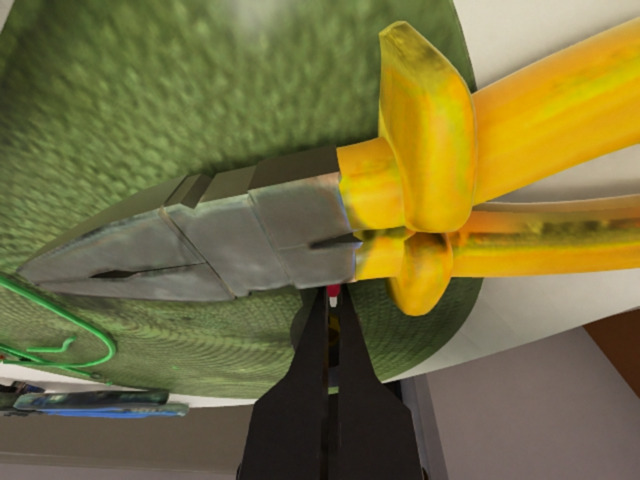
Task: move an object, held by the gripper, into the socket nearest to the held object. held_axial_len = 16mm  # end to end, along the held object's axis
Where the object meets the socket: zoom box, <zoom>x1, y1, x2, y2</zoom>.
<zoom>270, 260, 370, 360</zoom>
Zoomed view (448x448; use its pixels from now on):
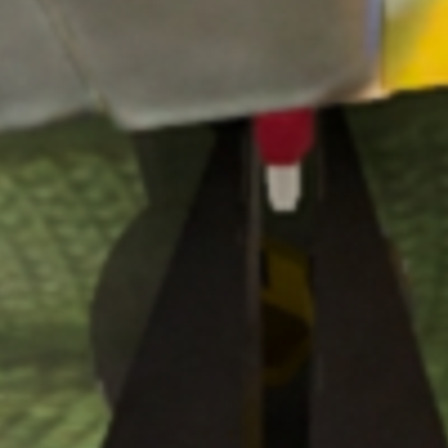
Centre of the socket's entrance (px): [250, 306]
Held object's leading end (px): [283, 200]
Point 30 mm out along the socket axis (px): [208, 58]
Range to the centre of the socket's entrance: 8.2 cm
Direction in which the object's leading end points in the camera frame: [0.06, 0.66, 0.75]
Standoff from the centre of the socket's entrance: 2 mm
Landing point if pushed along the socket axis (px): [284, 216]

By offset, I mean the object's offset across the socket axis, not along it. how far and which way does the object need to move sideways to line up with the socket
3 mm left

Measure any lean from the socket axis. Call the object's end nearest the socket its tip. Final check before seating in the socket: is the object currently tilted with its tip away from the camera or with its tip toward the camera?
It is tilted with its tip 4° away from the camera.

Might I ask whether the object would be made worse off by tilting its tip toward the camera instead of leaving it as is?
No

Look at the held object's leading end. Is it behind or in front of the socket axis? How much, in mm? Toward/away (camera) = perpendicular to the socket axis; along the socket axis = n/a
7 mm behind

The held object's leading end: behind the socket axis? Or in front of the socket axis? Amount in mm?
7 mm behind
